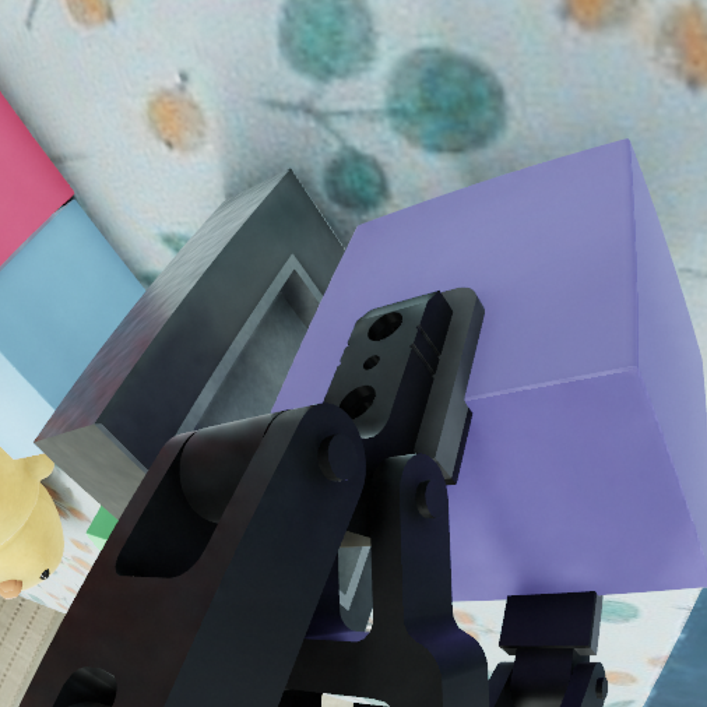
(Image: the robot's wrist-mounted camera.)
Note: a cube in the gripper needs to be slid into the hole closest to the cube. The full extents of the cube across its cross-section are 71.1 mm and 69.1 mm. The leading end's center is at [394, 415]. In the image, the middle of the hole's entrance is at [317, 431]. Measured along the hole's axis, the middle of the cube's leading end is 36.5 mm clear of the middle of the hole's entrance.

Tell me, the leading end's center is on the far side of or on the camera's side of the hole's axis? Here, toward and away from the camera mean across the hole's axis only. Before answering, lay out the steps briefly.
Leading end at [394, 415], hole at [317, 431]
Gap along the axis ≈ 36.5 mm
Pushed straight in, it lands at [287, 434]
Its miss has a component of 30.4 px towards the camera
Scale that way ≈ 2.24 px/mm
Offset = 30.4 / 2.24 = 13.6 mm
Final answer: Camera's side
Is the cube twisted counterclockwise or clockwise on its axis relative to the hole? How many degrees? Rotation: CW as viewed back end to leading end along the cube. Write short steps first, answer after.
Across its leading end, its midline runs from [358, 535] to [423, 321]
Matched to the hole, that would run from [352, 530] to [427, 327]
So it's rolled about 4° counterclockwise
Final answer: Counterclockwise, 4 degrees
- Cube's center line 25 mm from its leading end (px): [484, 398]
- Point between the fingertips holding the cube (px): [511, 432]
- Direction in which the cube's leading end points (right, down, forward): [-0.86, 0.14, 0.48]
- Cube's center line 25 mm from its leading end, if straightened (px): [484, 399]
